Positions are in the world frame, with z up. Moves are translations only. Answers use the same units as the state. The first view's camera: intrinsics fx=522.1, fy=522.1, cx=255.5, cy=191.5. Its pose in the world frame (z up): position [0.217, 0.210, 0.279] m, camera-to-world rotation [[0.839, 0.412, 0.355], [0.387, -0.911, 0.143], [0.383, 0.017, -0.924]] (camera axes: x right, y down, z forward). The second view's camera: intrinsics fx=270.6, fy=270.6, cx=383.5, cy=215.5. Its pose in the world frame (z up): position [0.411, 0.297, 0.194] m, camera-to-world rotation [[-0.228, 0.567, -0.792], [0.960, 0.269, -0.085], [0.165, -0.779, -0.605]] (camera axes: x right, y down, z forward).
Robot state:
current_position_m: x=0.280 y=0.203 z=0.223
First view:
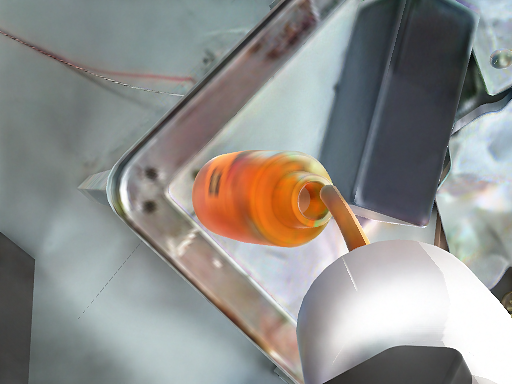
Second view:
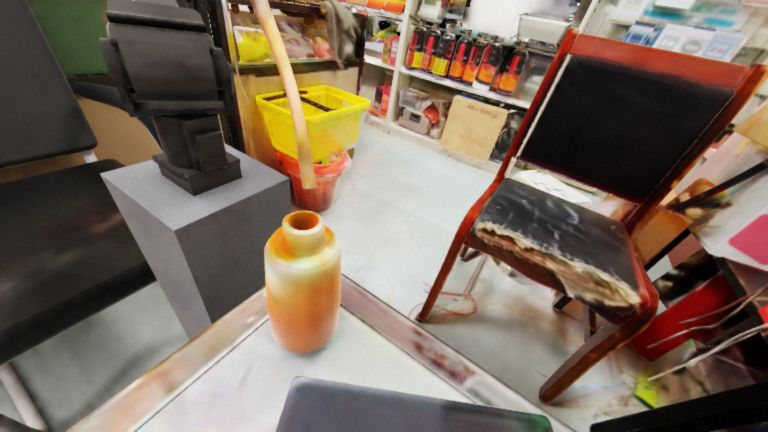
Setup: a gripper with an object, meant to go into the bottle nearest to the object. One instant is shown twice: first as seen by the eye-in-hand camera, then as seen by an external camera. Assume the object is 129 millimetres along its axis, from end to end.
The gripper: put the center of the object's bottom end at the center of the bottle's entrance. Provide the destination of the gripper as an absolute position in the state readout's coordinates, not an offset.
x=0.285 y=0.202 z=0.205
